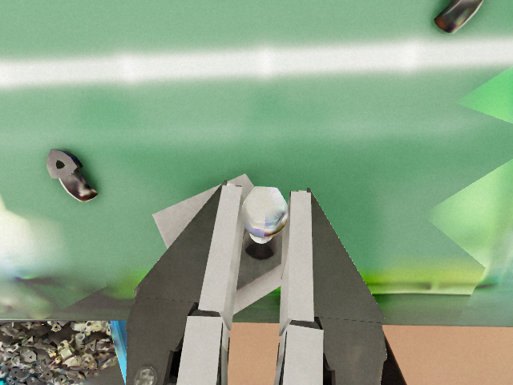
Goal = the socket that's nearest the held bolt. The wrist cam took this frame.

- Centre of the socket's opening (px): [260, 242]
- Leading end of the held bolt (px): [261, 232]
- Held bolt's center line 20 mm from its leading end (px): [263, 215]
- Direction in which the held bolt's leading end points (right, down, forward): [-0.02, 0.40, 0.92]
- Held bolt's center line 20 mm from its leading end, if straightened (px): [265, 206]

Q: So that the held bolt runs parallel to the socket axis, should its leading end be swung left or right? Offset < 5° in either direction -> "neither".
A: neither

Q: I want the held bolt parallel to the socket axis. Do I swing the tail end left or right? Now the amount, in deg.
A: 0°

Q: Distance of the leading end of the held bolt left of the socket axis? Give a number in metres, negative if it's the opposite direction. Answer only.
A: 0.0004

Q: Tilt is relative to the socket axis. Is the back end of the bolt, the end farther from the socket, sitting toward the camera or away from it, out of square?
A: Toward the camera
